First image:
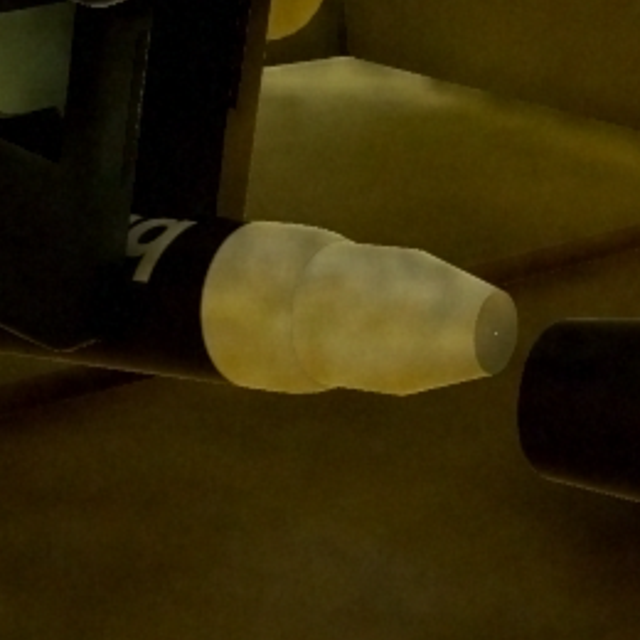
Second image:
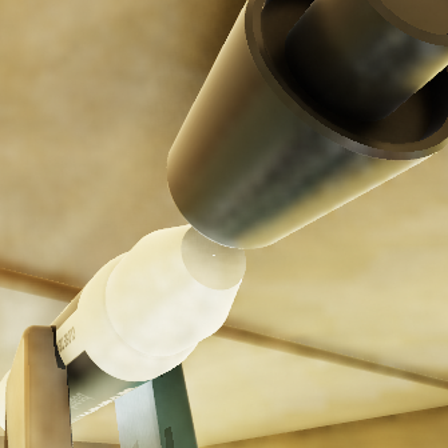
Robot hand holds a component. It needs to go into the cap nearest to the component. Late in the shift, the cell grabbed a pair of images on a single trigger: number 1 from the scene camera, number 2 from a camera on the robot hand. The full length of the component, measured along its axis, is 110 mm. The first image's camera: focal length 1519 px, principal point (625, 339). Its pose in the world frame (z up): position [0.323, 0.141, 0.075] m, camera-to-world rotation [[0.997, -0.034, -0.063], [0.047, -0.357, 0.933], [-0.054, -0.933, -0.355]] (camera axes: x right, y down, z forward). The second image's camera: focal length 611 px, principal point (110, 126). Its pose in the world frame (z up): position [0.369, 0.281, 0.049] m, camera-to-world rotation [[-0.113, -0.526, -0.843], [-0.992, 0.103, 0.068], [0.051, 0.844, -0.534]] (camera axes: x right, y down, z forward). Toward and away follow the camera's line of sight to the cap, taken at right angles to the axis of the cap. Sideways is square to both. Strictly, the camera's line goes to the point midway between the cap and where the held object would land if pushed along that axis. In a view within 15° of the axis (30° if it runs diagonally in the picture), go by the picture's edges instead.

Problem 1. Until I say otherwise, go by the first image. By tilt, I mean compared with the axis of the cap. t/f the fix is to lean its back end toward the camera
true

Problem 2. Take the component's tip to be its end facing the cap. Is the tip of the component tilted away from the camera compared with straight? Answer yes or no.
no

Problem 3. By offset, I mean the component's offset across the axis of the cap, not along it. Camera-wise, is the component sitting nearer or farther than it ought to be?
nearer

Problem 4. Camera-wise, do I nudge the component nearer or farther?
farther
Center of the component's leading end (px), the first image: (496, 332)
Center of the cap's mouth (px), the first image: (557, 398)
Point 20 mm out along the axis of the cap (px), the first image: (379, 376)
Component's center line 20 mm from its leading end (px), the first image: (326, 312)
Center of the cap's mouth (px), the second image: (231, 183)
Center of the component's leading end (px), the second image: (213, 255)
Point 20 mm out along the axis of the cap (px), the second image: (168, 248)
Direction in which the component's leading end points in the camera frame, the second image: [0.29, -0.52, -0.80]
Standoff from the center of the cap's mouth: 6.2 mm
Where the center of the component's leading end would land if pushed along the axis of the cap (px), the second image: (237, 234)
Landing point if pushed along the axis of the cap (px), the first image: (553, 338)
